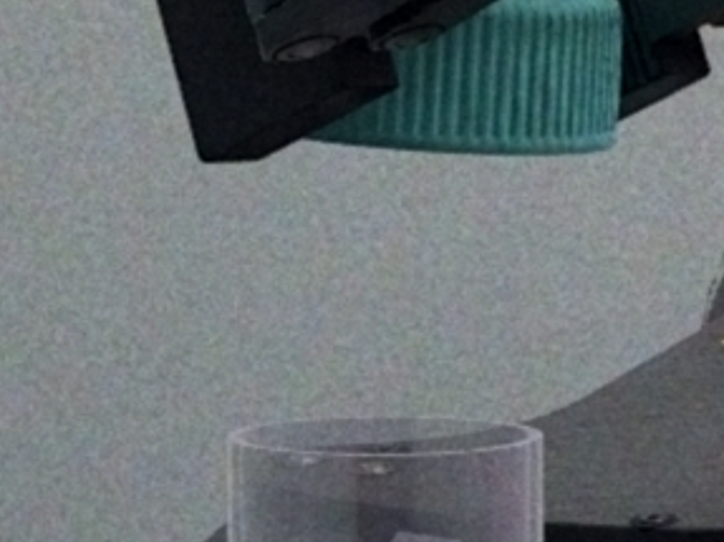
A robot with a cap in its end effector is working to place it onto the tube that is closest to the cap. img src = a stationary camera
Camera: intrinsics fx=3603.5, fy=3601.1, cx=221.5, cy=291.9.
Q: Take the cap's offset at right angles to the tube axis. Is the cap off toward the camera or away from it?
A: away

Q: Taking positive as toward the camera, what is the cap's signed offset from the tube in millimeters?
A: -5 mm

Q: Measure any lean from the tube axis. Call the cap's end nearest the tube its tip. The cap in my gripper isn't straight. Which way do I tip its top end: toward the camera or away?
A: Away from the camera.

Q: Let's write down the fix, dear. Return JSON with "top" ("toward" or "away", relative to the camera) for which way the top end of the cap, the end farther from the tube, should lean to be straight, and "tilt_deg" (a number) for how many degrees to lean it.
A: {"top": "away", "tilt_deg": 4}

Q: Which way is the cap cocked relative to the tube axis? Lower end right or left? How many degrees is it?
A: Left, 4°
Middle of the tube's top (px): (384, 433)
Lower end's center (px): (425, 132)
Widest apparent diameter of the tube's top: 317 px
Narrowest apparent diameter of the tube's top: 38 px
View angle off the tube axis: 83°
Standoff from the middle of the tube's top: 27 mm
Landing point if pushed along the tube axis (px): (426, 426)
